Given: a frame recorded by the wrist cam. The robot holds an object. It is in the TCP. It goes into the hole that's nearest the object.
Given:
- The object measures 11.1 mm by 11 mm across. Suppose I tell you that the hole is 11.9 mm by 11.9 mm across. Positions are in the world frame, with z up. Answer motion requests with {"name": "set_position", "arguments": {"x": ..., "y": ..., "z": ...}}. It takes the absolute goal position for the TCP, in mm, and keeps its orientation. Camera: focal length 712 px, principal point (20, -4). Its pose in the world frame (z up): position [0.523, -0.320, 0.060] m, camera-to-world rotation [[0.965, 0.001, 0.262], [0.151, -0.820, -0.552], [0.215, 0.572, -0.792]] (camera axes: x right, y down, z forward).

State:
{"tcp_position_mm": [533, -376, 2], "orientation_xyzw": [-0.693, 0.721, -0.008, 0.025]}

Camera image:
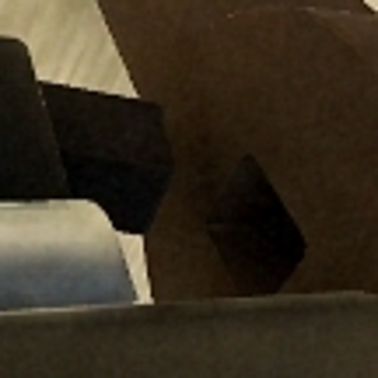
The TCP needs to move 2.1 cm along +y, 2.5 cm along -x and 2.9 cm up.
{"name": "set_position", "arguments": {"x": 508, "y": -355, "z": 31}}
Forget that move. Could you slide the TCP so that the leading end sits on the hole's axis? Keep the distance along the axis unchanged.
{"name": "set_position", "arguments": {"x": 533, "y": -373, "z": 13}}
